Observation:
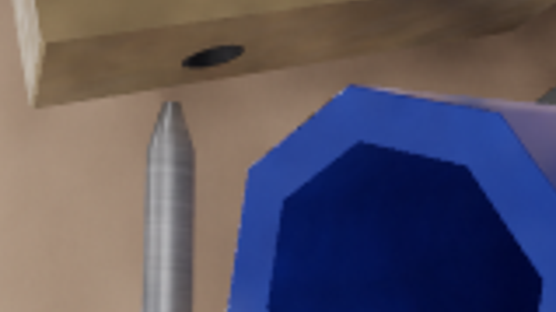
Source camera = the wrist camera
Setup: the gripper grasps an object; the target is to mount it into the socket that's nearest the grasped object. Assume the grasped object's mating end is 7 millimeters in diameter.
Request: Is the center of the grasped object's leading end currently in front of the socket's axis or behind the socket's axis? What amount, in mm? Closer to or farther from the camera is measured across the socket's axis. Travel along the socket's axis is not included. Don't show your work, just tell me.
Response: behind, 7.3 mm
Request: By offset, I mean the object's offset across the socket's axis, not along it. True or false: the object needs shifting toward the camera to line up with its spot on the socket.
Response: True
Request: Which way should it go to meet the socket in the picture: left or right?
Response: Right
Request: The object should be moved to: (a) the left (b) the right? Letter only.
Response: b
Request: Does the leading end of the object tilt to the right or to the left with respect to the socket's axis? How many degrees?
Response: right, 14°
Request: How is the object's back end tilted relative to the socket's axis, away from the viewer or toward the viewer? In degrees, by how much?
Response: away, 2°
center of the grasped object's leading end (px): (171, 103)
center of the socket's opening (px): (213, 57)
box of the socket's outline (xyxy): [186, 46, 239, 67]
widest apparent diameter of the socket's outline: 54 px
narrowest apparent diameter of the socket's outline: 15 px
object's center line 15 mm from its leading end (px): (169, 209)
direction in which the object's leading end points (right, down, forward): [0.01, -0.95, 0.32]
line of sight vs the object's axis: 79°
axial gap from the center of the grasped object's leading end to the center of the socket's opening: 3.1 mm
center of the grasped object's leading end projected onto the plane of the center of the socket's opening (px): (166, 82)
